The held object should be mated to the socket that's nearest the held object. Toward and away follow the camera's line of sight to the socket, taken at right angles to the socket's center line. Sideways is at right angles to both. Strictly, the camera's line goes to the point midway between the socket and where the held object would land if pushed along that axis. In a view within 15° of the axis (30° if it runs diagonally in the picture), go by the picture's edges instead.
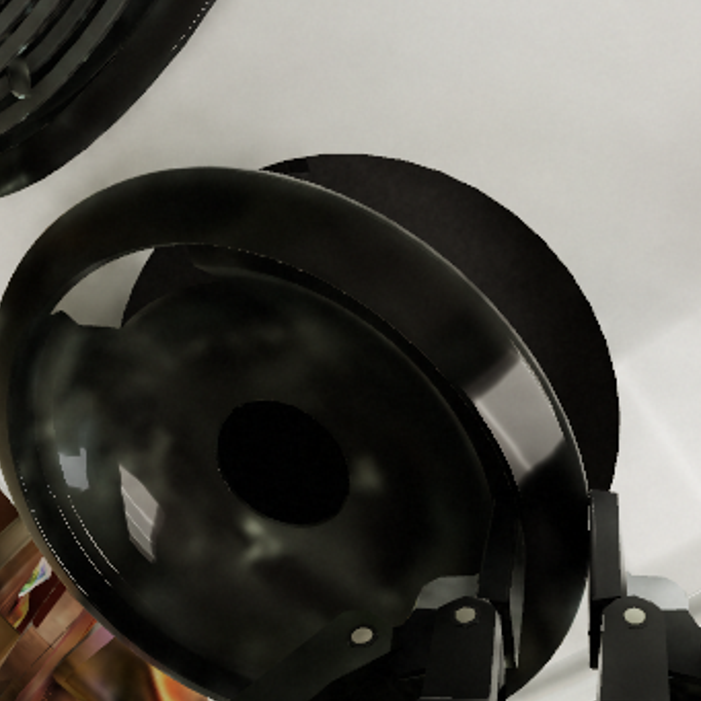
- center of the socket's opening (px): (342, 435)
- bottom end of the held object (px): (282, 464)
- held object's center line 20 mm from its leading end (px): (256, 500)
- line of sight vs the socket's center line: 30.8 deg
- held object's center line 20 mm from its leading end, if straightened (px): (257, 495)
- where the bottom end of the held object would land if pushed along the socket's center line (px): (294, 448)
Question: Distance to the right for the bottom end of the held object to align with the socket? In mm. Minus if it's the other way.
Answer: 10.4
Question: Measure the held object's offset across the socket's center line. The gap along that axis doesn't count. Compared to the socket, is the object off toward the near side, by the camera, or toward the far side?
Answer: Toward the far side, 15.7 mm.
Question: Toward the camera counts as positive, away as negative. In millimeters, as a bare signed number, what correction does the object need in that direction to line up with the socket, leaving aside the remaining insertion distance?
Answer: 15.7
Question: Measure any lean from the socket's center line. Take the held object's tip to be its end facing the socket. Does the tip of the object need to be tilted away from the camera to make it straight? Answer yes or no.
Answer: yes
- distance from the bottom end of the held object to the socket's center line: 18.9 mm
